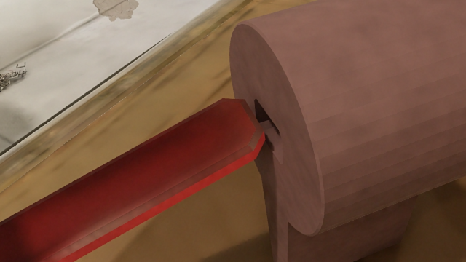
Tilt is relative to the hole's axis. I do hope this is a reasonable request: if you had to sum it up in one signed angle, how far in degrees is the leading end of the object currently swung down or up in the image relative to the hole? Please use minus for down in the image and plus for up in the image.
+10°

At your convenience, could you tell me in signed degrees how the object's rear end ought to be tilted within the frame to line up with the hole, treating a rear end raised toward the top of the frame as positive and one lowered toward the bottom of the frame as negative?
+10°

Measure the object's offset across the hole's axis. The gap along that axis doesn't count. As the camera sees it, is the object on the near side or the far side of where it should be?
the far side

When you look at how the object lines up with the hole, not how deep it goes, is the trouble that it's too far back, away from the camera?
Yes

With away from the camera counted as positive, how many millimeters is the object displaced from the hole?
2.7 mm

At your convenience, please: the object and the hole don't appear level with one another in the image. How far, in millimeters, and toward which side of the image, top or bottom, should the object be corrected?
Toward the bottom, 4.8 mm

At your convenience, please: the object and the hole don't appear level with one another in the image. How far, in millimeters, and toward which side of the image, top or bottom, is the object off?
Toward the top, 4.8 mm

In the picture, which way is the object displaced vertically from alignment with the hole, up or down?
Up

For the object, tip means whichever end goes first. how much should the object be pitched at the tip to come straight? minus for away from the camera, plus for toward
-9°

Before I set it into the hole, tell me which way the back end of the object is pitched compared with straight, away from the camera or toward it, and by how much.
Away from the camera by 9°

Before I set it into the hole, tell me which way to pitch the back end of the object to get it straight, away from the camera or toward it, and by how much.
Toward the camera by 9°
